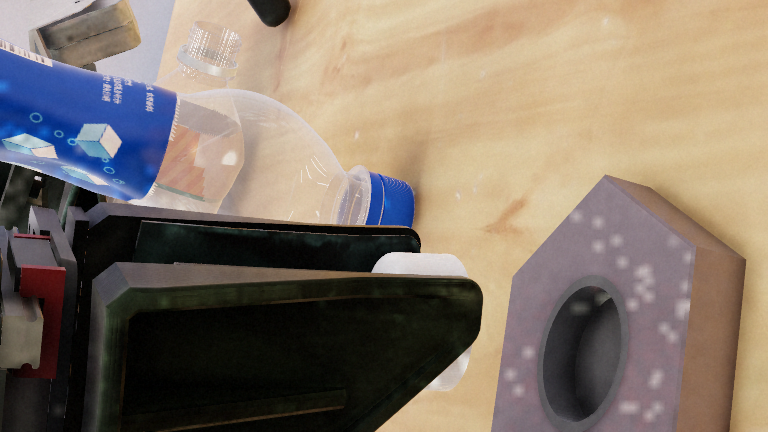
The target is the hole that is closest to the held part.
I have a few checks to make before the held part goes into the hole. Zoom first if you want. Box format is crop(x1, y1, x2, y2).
crop(330, 42, 720, 432)
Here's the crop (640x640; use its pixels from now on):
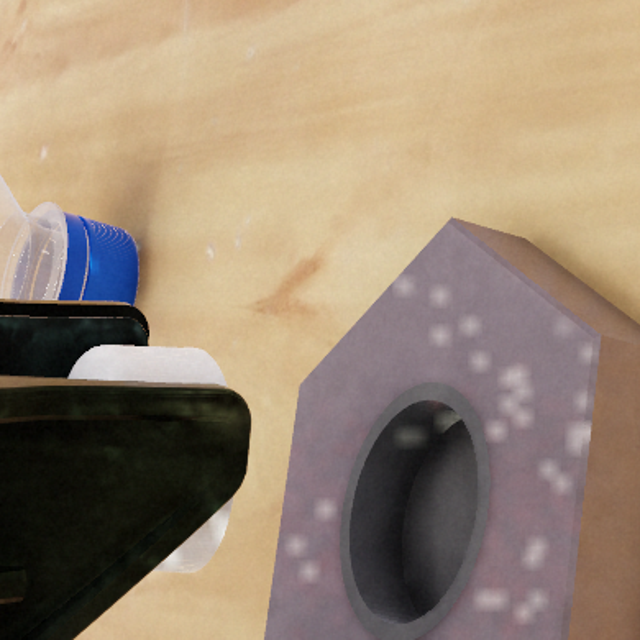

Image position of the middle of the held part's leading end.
(190, 459)

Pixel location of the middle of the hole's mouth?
(410, 510)

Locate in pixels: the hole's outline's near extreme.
(474, 524)

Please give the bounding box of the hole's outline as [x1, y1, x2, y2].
[349, 400, 478, 624]

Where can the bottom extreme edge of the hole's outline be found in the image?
(387, 622)

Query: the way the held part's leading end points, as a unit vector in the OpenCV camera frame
[0.94, 0.06, 0.35]

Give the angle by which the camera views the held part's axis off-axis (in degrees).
66 degrees

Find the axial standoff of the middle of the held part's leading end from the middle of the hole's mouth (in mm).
32.4 mm

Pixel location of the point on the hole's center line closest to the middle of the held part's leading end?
(206, 465)

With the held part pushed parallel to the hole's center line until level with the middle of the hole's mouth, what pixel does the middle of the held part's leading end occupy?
(391, 504)

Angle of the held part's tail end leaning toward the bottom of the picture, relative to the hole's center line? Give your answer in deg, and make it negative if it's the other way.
10

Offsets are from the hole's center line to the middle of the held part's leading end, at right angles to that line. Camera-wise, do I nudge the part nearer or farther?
nearer

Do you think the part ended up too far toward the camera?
No

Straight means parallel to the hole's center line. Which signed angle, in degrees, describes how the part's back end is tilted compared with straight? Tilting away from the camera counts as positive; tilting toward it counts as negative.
+2°

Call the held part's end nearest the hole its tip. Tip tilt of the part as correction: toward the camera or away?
As correction, the tip should be tilted 2° away from the camera.

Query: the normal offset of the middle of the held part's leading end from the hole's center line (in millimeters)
5.2 mm
